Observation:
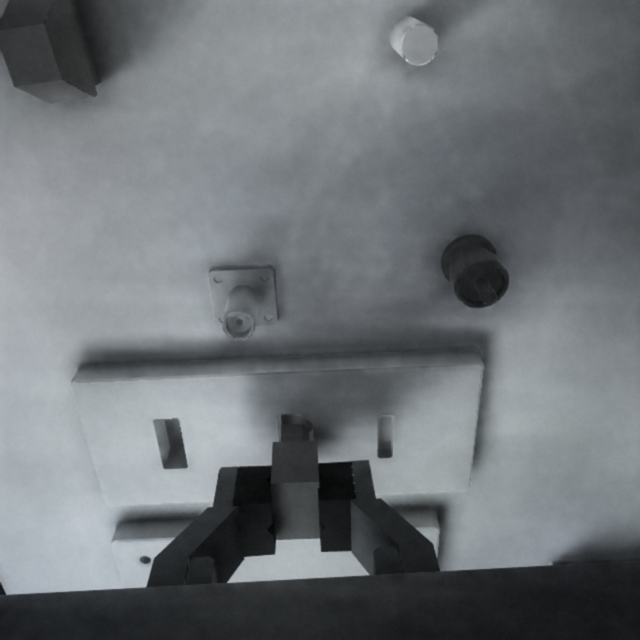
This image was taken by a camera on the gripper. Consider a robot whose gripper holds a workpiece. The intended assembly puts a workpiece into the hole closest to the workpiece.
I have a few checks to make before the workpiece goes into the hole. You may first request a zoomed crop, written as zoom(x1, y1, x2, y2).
zoom(200, 400, 360, 560)
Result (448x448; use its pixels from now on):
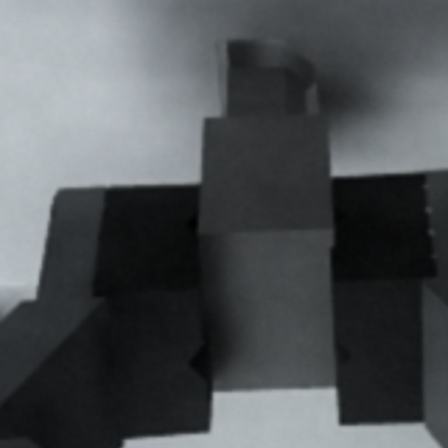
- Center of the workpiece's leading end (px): (268, 127)
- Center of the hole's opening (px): (268, 109)
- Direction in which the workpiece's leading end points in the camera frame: [-0.04, -0.50, 0.87]
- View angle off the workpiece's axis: 41.5°
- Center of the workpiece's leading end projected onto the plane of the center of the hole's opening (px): (268, 120)
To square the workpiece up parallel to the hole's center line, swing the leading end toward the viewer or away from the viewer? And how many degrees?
0.0°
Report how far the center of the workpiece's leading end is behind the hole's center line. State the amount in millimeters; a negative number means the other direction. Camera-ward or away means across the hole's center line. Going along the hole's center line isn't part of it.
1.5
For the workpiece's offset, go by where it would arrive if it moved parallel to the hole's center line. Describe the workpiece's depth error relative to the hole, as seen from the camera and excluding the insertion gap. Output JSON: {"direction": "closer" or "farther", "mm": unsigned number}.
{"direction": "farther", "mm": 1.5}
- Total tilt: 0.9°
